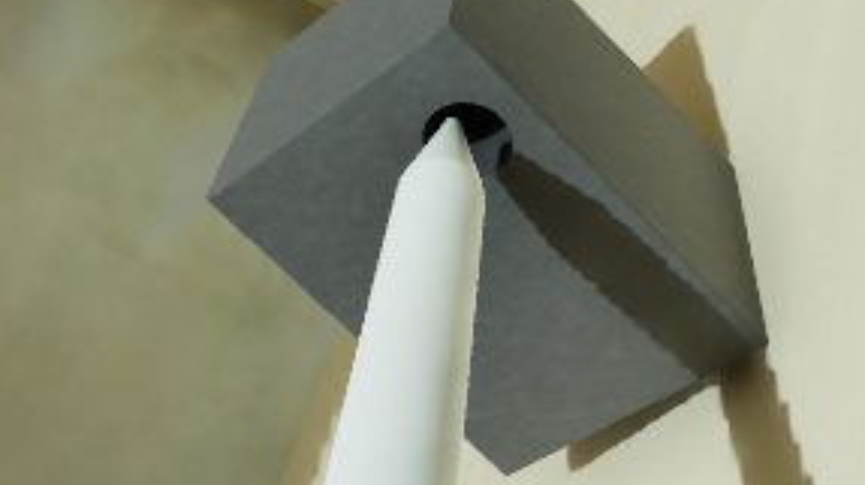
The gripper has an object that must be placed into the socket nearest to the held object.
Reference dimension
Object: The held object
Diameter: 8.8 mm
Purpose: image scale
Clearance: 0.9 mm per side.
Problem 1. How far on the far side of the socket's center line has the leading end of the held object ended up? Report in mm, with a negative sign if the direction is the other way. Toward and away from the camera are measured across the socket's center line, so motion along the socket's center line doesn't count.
-3

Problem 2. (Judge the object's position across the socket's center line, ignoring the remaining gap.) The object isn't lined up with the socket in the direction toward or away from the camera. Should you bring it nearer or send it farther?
Farther

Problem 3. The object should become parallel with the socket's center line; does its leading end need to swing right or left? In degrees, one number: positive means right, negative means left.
0

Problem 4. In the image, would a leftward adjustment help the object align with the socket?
No

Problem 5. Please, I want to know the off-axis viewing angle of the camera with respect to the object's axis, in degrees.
26

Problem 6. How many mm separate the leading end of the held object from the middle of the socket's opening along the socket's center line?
1 mm

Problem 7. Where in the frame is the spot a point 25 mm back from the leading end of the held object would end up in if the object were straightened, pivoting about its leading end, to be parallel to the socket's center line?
(426, 279)

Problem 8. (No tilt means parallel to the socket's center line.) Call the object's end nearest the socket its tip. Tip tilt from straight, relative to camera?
10° away from the camera.

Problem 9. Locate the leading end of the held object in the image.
(453, 123)

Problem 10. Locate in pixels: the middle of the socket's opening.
(467, 140)

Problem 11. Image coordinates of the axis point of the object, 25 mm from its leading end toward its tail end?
(433, 240)

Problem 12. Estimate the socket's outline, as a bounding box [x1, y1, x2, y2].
[422, 102, 513, 177]

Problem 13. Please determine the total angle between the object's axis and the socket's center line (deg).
10
